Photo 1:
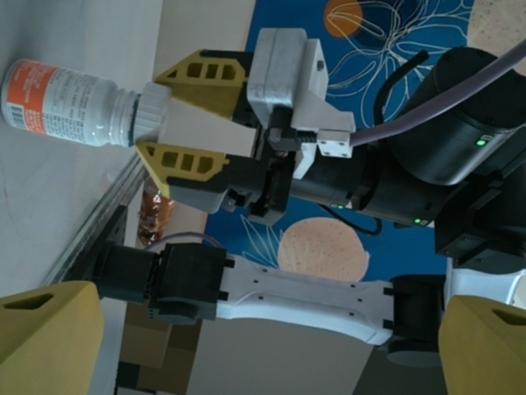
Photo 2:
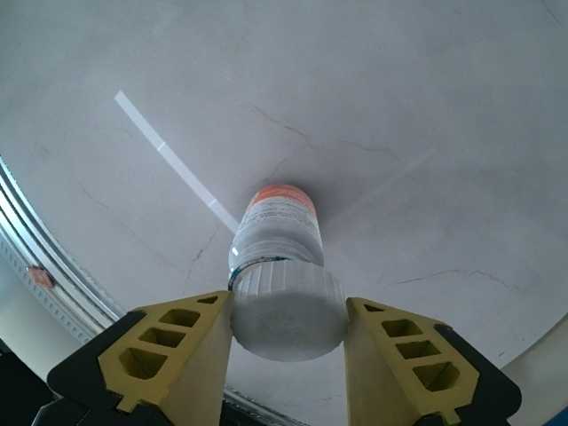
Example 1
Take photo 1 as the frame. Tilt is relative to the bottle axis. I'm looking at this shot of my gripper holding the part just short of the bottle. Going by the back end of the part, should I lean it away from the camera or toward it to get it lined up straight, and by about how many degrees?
Toward the camera, 2°
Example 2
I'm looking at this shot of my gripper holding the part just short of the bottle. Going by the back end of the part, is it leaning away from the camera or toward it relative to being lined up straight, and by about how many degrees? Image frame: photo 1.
Away from the camera, 2°
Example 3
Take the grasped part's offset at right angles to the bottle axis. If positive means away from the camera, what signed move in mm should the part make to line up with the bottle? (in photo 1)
-4.6 mm
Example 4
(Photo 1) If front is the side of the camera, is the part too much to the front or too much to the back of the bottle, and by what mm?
Too much to the back, 4.6 mm.
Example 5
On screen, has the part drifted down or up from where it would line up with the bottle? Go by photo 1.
Up
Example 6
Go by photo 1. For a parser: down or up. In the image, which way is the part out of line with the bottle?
up
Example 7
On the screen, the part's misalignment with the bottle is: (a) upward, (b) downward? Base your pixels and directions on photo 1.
(a) upward
